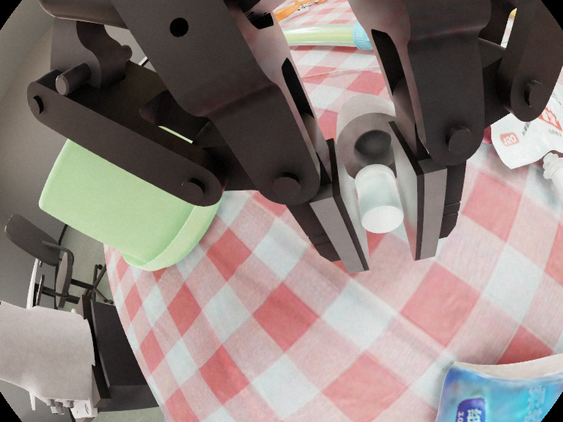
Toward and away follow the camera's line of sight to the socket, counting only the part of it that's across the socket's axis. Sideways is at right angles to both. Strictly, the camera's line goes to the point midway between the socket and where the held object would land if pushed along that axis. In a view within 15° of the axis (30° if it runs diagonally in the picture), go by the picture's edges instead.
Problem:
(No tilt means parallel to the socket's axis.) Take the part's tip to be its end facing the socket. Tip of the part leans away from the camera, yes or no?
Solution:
No
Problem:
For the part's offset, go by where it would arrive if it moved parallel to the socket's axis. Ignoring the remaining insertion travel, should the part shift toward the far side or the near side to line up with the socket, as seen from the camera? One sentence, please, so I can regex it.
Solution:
It should shift toward the near side.
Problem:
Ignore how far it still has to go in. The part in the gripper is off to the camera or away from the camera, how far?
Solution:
Away from the camera, 9.4 mm.
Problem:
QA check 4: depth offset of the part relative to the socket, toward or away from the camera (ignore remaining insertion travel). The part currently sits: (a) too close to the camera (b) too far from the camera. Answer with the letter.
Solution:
b
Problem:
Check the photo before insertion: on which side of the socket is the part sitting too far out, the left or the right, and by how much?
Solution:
The left, 2.8 mm
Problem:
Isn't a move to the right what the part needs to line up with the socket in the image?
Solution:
Yes
